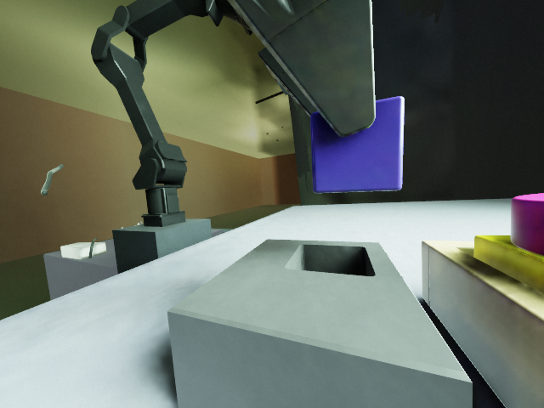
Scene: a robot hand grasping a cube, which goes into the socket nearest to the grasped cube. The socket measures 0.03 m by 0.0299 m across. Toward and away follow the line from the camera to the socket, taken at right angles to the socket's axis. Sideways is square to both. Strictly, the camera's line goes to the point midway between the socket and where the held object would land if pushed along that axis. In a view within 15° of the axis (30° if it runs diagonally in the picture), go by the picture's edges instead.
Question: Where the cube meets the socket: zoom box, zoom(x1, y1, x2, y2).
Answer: zoom(260, 110, 510, 360)
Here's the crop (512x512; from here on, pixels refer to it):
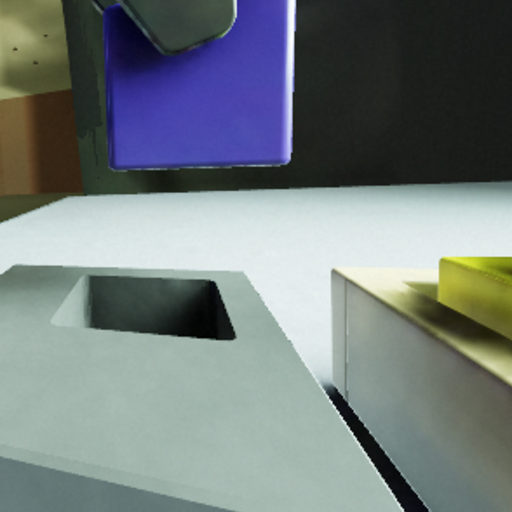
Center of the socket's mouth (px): [140, 299]

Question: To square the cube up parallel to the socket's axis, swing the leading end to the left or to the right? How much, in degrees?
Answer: Right, 1°

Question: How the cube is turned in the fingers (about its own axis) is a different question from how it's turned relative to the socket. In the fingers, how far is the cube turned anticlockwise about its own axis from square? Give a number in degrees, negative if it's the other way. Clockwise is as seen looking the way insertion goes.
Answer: -2

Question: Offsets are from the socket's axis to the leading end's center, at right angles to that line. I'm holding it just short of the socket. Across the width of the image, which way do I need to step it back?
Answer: To the left.
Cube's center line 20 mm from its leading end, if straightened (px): [184, 64]
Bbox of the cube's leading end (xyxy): [106, 155, 294, 171]

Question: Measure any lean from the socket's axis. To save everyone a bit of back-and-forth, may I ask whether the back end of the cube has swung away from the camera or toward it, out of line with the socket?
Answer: Toward

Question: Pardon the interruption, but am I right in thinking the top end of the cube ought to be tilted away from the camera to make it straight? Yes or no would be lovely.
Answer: Yes
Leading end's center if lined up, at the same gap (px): [134, 167]
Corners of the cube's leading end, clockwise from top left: [106, 171], [124, 160], [255, 155], [294, 165]
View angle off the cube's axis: 86°
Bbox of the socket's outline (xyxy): [47, 274, 238, 342]
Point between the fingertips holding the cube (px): [185, 66]
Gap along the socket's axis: 26.7 mm

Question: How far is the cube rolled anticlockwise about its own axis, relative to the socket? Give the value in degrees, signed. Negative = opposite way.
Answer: 0

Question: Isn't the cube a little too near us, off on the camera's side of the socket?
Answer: No

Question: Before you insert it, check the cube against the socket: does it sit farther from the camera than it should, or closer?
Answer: Farther
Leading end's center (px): [188, 162]
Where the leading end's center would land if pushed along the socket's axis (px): [193, 287]
